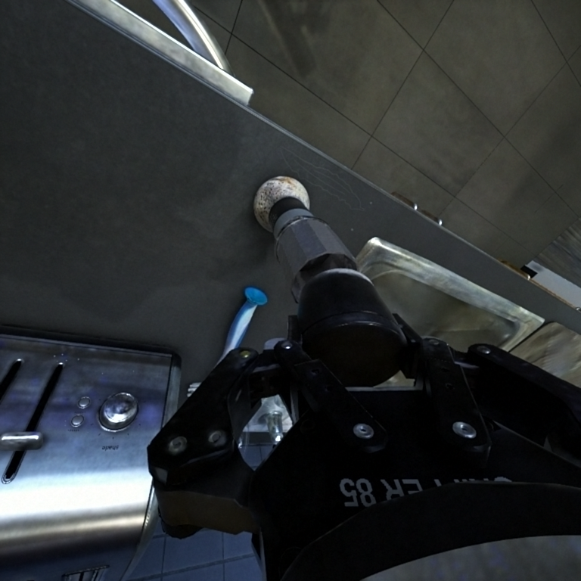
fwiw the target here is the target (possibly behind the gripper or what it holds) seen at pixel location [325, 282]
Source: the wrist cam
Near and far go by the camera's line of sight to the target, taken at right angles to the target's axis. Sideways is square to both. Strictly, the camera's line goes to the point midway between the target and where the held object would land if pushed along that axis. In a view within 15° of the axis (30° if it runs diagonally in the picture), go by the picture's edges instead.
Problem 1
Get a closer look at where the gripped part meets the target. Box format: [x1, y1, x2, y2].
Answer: [250, 190, 450, 390]
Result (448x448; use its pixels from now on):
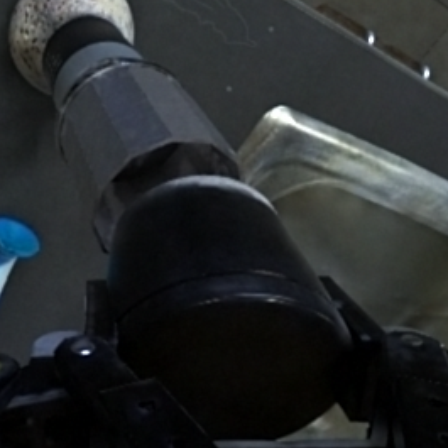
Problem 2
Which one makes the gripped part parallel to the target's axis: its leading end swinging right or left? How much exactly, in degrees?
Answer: Left, 11 degrees
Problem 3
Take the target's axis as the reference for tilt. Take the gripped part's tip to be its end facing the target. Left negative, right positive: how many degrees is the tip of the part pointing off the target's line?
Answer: 11°
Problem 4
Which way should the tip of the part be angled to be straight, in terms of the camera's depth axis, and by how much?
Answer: Toward the camera, 6°
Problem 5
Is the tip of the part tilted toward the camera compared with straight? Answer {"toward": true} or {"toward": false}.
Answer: {"toward": false}
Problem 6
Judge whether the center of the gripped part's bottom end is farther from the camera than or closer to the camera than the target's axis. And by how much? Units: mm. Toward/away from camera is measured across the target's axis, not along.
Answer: Farther, 9.4 mm
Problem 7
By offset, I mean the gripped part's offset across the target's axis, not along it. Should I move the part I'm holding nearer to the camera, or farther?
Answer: I should move it nearer.
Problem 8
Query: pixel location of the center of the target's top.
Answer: (170, 207)
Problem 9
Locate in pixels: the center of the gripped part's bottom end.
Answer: (193, 243)
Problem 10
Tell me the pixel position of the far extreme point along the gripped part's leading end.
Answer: (221, 295)
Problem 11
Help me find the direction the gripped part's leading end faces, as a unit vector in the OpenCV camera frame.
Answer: [0.00, -0.63, 0.78]
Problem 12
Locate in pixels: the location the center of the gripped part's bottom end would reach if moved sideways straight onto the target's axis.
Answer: (180, 225)
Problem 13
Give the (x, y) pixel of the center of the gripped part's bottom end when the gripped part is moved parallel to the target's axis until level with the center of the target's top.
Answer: (184, 225)
